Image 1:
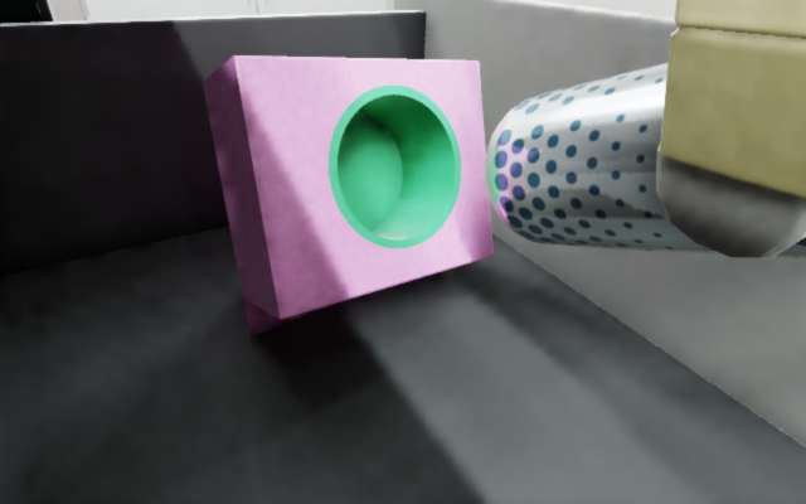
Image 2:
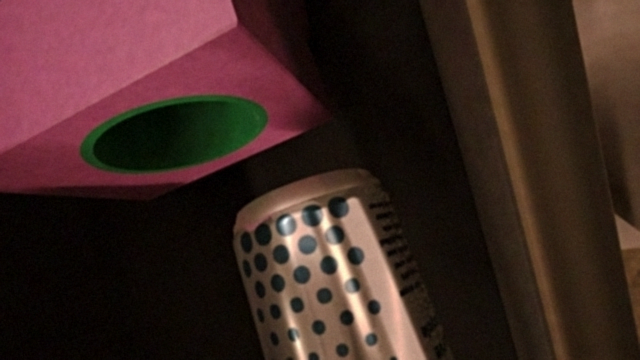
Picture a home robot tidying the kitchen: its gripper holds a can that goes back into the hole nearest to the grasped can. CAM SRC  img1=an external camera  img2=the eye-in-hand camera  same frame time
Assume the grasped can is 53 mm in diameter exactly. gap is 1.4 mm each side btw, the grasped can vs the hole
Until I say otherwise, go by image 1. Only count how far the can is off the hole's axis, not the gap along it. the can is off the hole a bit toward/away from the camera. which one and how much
away, 34 mm
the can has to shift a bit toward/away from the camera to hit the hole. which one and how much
toward, 34 mm
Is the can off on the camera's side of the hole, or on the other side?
the other side
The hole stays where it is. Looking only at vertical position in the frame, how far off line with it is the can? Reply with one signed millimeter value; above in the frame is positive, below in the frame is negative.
-4 mm
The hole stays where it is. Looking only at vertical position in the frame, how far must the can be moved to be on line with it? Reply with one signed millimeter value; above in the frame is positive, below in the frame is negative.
+4 mm
